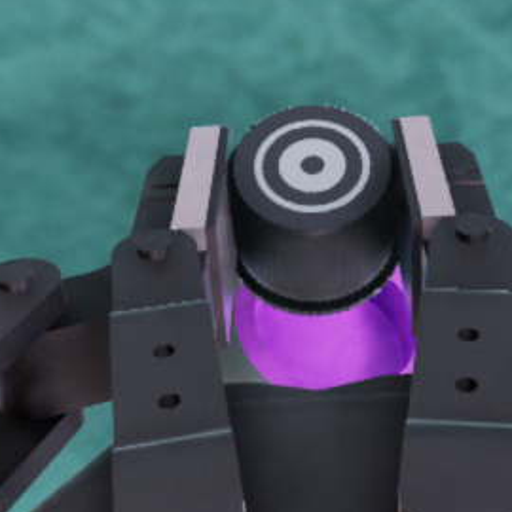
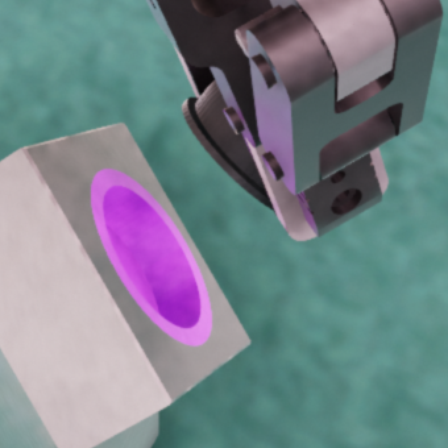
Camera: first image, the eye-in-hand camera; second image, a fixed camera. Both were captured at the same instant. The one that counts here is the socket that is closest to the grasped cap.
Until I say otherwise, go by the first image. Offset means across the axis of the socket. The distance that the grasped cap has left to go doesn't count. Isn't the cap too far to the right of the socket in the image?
No
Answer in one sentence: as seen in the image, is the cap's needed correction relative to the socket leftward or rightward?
Its needed correction is rightward.
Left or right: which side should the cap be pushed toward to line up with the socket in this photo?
right
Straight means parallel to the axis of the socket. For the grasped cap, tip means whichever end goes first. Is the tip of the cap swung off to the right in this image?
Yes.
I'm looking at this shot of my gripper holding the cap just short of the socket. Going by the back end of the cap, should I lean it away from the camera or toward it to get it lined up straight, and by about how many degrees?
Away from the camera, 9°
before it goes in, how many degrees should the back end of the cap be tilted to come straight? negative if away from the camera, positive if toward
-9°
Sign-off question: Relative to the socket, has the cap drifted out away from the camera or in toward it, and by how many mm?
In toward the camera, 3.2 mm
